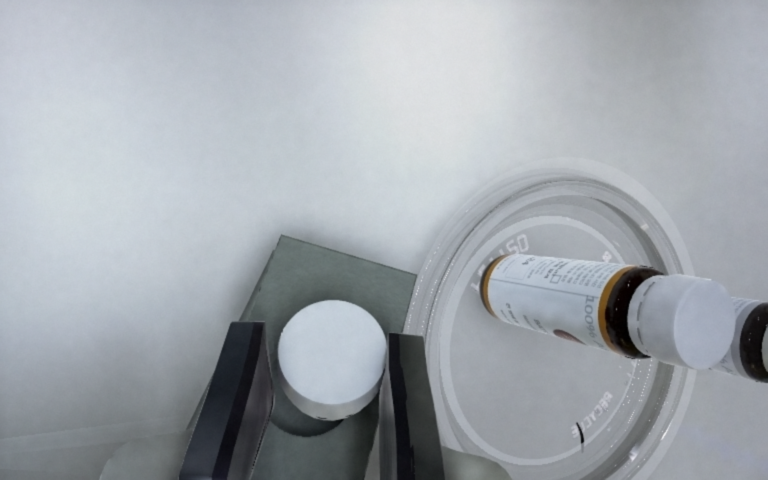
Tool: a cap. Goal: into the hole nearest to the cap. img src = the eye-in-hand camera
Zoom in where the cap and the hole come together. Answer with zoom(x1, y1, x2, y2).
zoom(240, 230, 480, 470)
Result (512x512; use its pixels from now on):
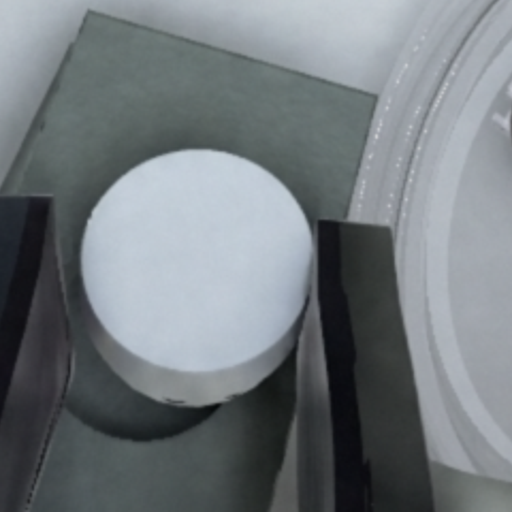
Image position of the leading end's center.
x=194, y=301
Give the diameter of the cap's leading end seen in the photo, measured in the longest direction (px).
208 px
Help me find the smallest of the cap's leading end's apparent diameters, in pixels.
201 px
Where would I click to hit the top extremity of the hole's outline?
x=151, y=227
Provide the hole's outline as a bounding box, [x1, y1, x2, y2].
[39, 227, 250, 440]
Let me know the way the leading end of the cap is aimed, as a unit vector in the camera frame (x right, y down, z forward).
[-0.11, 0.51, 0.85]
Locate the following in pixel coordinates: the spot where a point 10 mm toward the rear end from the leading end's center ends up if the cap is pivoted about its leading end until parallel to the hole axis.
x=198, y=278
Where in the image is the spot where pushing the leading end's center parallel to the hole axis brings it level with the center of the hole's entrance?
x=189, y=330
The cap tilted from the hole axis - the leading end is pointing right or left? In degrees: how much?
right, 1 degree
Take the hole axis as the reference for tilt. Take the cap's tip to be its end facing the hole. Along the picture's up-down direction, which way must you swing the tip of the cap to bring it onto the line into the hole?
Upward
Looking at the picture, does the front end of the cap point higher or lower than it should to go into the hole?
lower
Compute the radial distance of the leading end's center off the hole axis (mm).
5 mm
